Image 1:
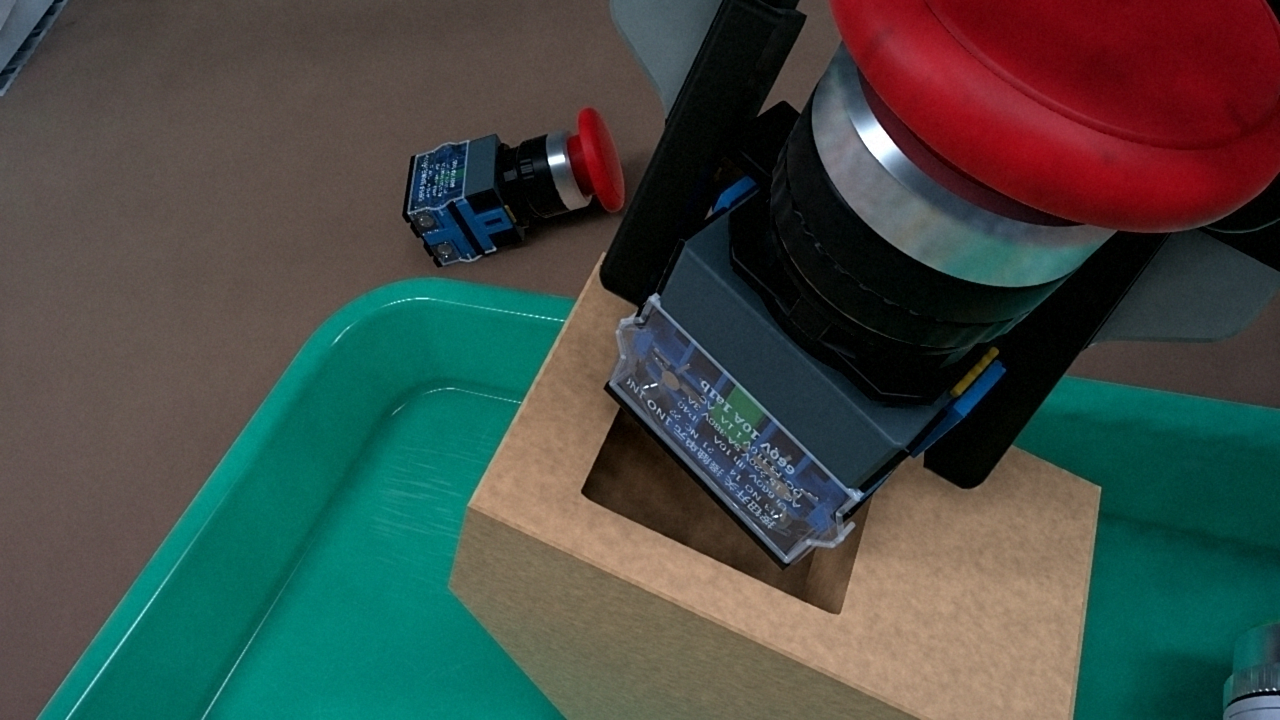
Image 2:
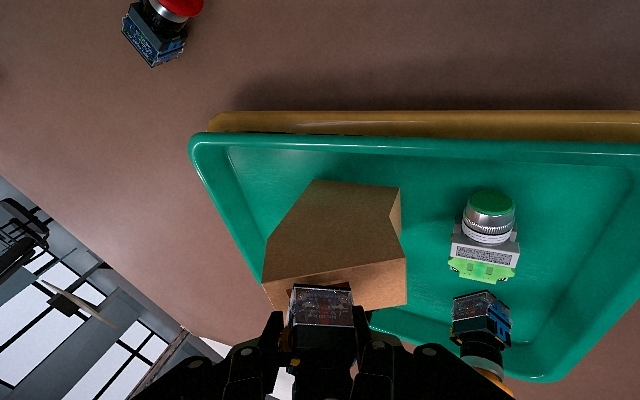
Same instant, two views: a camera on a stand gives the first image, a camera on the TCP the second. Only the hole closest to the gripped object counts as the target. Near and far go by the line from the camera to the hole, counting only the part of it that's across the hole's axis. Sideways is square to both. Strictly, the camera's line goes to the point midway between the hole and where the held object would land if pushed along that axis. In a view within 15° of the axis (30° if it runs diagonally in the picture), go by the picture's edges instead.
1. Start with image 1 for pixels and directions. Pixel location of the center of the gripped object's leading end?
(755, 418)

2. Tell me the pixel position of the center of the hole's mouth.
(742, 464)

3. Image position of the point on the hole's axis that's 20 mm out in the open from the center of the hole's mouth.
(794, 402)

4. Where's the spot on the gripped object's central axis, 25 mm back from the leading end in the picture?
(824, 329)

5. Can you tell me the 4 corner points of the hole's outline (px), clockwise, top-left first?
(656, 327), (888, 436), (839, 618), (578, 495)

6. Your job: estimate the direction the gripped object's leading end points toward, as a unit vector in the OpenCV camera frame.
[-0.23, 0.48, 0.84]

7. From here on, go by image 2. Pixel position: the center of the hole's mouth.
(321, 298)

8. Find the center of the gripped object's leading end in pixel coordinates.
(318, 299)

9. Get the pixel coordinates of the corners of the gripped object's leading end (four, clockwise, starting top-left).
(293, 282), (350, 287), (339, 314), (287, 311)

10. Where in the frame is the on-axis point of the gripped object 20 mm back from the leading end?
(319, 331)

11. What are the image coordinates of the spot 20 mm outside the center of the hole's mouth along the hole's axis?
(323, 328)

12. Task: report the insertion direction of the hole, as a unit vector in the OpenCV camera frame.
[-0.06, -0.58, 0.81]

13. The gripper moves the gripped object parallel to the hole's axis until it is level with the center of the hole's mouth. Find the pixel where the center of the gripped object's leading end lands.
(317, 293)

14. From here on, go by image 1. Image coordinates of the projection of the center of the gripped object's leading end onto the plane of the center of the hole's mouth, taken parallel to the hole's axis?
(746, 430)

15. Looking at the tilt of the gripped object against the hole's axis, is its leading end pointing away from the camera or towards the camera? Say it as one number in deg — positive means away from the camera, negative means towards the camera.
0

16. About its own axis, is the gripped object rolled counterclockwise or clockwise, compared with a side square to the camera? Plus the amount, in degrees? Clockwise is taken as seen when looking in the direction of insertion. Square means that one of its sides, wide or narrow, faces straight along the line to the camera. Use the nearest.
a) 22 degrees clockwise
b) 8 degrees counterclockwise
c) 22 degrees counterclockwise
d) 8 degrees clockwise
d

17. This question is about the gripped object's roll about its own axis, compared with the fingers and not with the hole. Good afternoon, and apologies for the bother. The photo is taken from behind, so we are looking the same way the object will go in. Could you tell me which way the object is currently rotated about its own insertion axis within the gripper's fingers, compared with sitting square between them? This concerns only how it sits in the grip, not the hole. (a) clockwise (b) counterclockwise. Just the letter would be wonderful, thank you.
a

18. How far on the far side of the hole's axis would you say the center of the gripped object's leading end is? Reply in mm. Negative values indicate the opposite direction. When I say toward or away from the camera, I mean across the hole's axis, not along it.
4.8

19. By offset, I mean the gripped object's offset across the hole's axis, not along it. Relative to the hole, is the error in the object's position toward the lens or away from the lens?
Away from the lens

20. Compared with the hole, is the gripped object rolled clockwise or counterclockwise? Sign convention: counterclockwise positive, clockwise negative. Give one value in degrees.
-23

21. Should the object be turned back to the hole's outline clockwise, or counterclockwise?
counterclockwise

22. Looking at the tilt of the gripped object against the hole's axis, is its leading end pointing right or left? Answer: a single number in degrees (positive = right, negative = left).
0

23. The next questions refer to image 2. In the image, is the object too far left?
Yes

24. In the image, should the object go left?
No
